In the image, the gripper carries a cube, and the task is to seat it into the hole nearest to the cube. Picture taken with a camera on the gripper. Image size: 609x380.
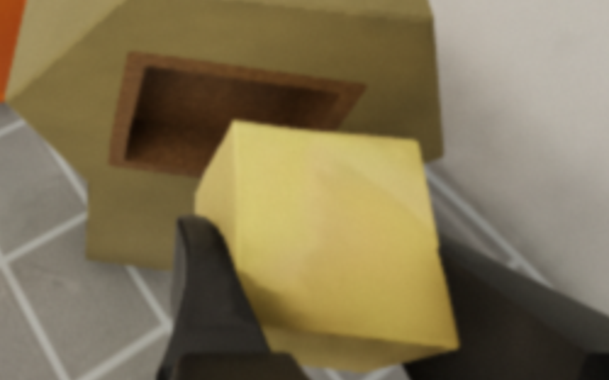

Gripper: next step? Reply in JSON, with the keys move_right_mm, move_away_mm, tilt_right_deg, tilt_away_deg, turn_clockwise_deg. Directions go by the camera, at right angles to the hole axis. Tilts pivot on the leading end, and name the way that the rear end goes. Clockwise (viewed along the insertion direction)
{"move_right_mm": -14.5, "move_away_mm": 1.1, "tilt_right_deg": 0, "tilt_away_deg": -4, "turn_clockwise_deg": 0}
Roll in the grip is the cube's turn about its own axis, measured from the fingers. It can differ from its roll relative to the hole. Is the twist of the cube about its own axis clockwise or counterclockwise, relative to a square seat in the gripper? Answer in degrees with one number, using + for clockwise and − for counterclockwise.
0
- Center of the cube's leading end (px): (293, 166)
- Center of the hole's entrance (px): (220, 130)
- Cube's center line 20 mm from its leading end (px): (304, 265)
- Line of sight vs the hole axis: 59°
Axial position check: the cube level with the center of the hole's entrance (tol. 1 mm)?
No
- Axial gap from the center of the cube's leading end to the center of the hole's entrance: 10 mm
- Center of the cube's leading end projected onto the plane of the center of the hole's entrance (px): (289, 125)
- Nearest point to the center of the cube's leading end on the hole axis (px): (221, 170)
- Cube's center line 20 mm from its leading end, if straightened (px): (303, 263)
